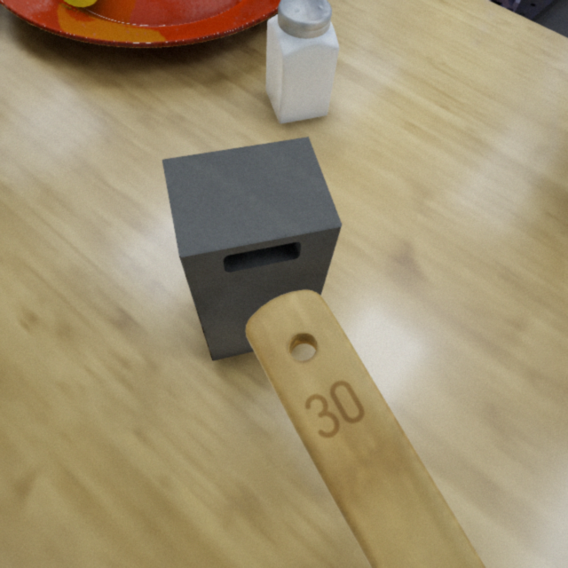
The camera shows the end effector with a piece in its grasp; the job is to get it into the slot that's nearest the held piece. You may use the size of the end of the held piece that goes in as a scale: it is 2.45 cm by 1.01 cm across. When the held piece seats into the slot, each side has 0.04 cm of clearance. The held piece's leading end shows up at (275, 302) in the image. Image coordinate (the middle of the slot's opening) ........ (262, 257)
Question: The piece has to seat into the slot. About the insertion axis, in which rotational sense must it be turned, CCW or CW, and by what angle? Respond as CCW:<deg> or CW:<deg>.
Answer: CW:7.9
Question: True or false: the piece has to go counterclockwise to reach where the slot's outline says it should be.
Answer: False.
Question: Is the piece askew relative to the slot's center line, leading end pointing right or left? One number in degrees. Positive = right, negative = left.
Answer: -12.9
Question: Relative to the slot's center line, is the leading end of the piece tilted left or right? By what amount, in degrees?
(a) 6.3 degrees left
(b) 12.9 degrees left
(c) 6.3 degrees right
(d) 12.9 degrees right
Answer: b
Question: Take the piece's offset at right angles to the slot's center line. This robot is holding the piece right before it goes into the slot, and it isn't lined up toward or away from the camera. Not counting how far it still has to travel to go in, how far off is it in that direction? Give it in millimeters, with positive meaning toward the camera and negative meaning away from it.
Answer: +4.0 mm
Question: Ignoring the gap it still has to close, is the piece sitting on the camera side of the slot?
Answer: Yes
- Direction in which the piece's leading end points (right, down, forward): [-0.46, -0.79, 0.40]
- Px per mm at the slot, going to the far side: 1.5
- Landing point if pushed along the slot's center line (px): (261, 251)
